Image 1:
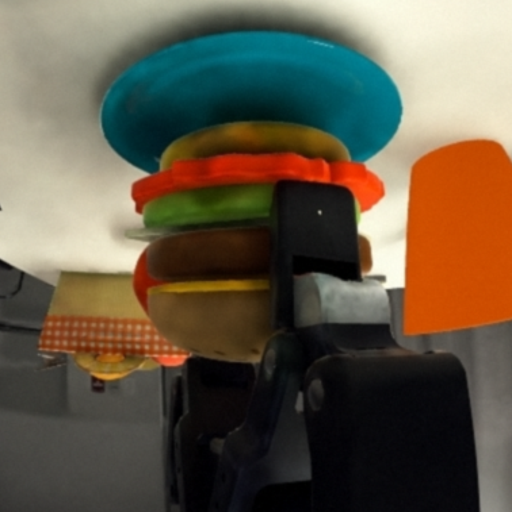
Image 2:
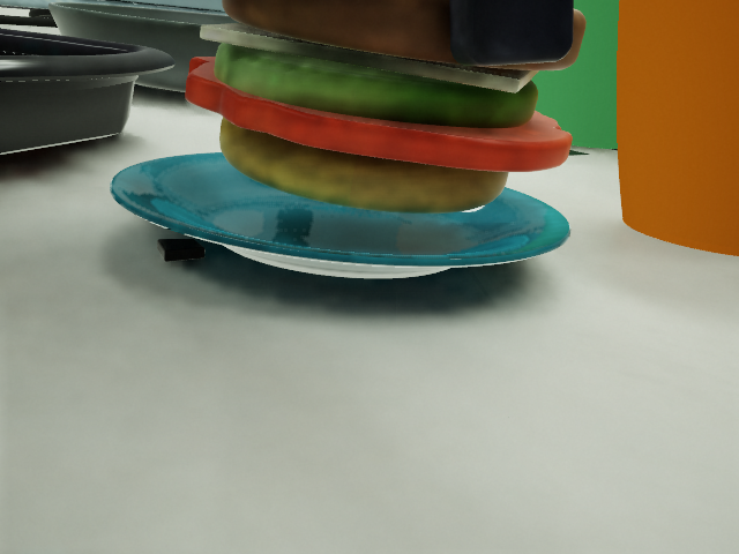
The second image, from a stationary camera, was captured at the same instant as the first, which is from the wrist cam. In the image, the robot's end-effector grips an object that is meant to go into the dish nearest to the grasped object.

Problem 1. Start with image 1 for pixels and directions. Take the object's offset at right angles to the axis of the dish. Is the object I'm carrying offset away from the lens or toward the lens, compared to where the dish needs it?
It's offset away from the lens.
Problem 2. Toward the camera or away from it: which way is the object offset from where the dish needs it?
Away
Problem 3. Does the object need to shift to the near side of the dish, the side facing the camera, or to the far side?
near
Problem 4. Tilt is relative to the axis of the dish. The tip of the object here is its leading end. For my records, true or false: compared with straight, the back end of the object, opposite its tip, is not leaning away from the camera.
False
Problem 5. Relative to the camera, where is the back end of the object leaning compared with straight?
Away from the camera
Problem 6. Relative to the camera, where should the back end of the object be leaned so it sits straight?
Toward the camera
